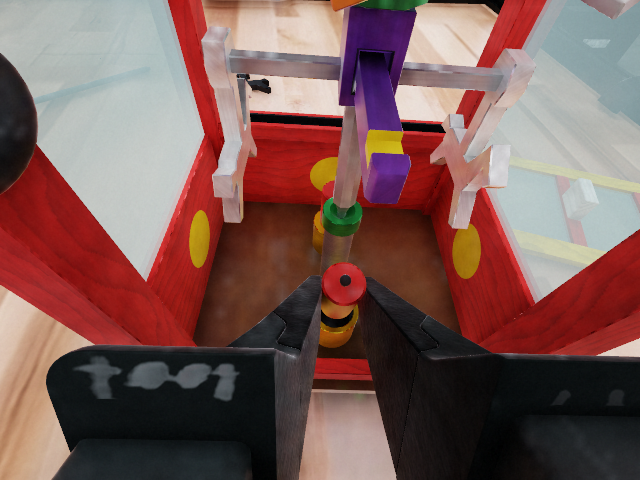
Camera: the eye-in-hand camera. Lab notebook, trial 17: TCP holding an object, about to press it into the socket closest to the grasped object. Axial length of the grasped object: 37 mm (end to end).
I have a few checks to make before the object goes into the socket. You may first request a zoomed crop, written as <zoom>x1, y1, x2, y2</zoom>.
<zoom>260, 220, 420, 380</zoom>
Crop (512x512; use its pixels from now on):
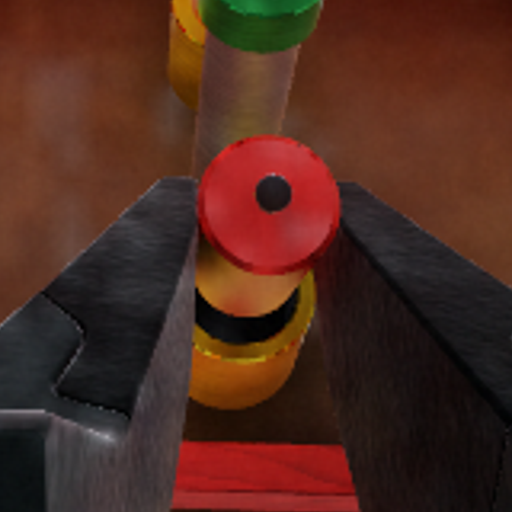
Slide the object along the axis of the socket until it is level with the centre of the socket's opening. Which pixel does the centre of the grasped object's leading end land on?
(241, 276)
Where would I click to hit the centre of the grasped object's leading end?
(244, 261)
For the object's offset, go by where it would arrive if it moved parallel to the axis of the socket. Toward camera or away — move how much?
1.5 mm toward the camera.
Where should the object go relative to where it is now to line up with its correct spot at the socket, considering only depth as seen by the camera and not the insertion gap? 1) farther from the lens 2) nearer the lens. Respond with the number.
2
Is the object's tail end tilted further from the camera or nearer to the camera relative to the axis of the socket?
nearer
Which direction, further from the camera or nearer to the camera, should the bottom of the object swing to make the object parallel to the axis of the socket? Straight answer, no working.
nearer
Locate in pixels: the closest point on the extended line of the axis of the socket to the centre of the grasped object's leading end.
(242, 272)
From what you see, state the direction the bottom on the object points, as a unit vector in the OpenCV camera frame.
[-0.03, 0.37, 0.93]
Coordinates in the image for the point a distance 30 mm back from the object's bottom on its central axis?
(267, 206)
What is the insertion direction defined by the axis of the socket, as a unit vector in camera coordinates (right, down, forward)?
[-0.06, 0.60, 0.80]
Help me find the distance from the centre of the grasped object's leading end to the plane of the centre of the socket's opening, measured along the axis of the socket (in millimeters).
4.3 mm
